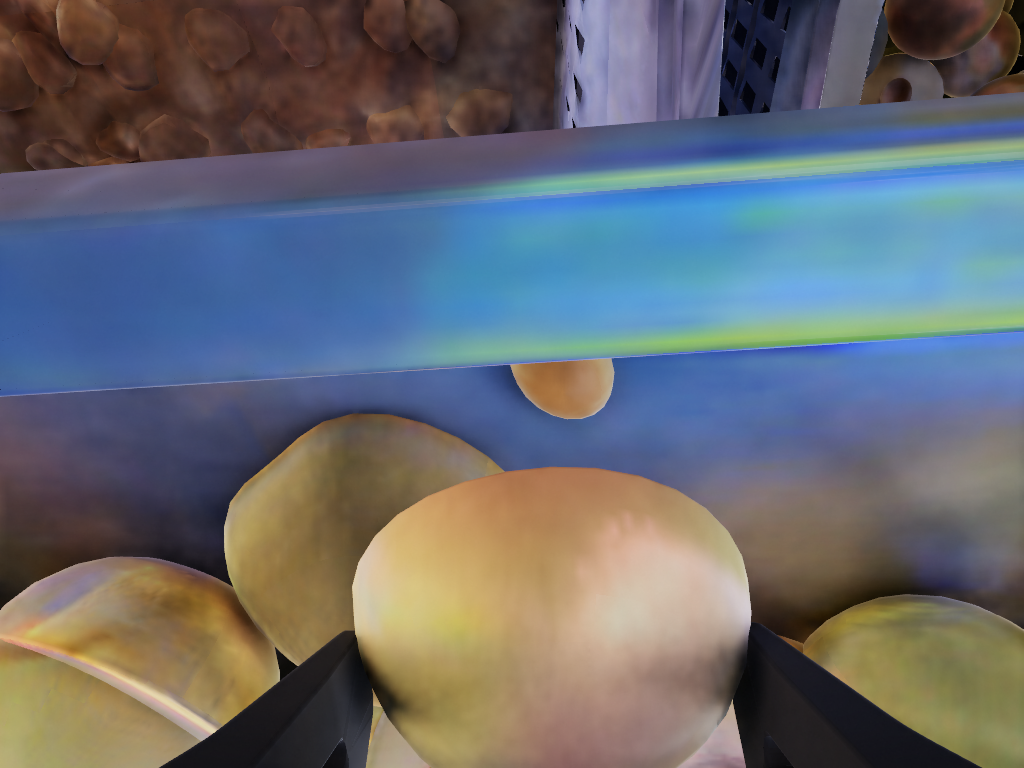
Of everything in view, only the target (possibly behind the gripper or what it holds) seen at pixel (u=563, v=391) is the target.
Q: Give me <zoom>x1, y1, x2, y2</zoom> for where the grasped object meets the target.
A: <zoom>200, 188, 780, 768</zoom>
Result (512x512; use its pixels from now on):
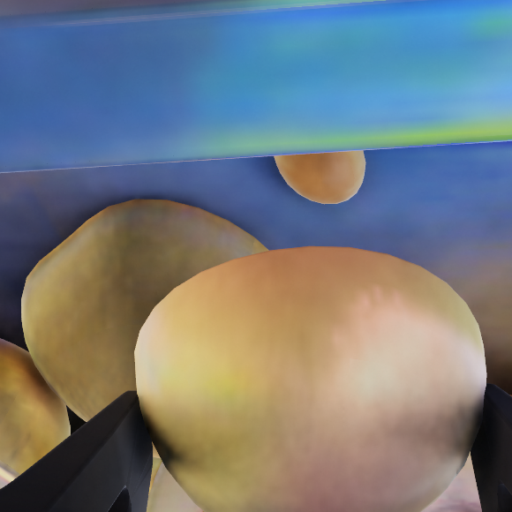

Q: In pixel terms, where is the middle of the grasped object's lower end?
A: (310, 365)

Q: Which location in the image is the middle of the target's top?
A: (320, 179)

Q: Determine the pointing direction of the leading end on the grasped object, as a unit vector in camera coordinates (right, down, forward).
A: [0.00, -0.63, 0.77]

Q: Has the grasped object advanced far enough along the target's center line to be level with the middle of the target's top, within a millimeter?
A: no

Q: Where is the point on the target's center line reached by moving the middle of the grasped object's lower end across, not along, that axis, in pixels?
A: (335, 330)

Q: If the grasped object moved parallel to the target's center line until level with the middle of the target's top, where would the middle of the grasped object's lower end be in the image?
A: (302, 212)

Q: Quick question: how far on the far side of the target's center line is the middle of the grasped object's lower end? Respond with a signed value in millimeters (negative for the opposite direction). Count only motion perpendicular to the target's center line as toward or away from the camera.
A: 8

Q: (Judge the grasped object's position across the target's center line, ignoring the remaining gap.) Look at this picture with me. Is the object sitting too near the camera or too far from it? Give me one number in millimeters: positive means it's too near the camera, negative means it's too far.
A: -8 mm

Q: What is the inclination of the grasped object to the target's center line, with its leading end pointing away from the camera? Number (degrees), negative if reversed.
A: -4

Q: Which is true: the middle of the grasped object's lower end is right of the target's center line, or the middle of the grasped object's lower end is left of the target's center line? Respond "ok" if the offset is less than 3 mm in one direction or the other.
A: left

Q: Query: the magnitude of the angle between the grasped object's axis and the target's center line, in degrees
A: 4
